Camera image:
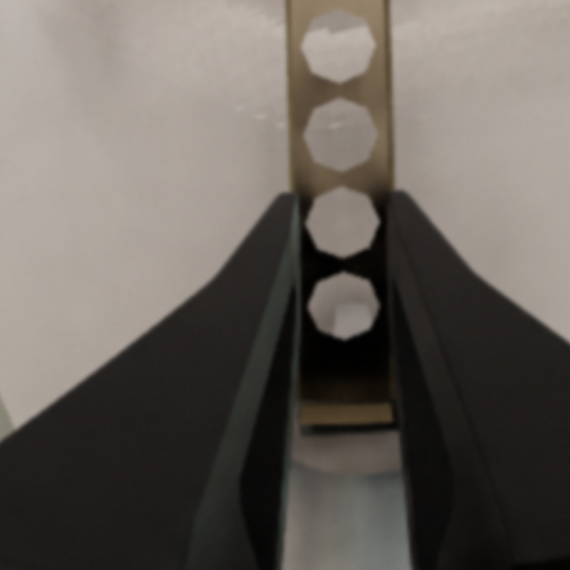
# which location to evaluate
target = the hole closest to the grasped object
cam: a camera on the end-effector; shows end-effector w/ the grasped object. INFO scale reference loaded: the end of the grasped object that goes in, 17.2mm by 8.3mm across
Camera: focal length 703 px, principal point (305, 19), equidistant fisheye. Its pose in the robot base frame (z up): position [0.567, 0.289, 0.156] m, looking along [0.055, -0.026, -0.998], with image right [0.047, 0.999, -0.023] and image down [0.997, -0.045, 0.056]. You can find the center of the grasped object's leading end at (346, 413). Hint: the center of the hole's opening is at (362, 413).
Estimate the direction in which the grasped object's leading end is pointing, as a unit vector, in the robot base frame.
[0.99, -0.02, 0.12]
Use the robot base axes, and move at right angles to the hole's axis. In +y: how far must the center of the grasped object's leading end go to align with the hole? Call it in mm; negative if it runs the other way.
+3.0
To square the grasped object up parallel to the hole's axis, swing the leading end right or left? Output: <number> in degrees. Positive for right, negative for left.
+1
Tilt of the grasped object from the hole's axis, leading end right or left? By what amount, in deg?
Left, 1°
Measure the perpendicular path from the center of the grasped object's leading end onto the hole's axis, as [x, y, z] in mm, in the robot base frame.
[0.0, 3.0, -4.2]
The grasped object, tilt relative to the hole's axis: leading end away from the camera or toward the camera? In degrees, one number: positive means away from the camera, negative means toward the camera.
-7
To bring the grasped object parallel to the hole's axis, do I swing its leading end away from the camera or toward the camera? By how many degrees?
Away, 7°
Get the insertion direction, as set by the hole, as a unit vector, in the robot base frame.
[1.00, 0.00, 0.00]
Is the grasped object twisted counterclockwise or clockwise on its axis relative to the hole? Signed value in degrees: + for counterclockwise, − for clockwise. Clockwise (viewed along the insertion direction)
0
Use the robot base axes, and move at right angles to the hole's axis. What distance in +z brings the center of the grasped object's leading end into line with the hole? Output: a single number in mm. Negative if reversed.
-4.2
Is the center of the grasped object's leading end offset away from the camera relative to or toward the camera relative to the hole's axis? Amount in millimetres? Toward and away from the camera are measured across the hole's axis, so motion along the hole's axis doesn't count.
Toward, 4.3 mm
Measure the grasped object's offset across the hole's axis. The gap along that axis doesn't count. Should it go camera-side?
No.
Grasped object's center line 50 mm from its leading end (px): (341, 131)
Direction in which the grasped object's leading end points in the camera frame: [0.03, 1.00, -0.07]
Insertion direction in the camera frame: [0.05, 1.00, 0.05]
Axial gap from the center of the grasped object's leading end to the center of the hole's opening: 3.1 mm
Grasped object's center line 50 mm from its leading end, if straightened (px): (336, 138)
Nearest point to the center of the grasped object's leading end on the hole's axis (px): (362, 399)
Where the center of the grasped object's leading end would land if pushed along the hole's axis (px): (346, 427)
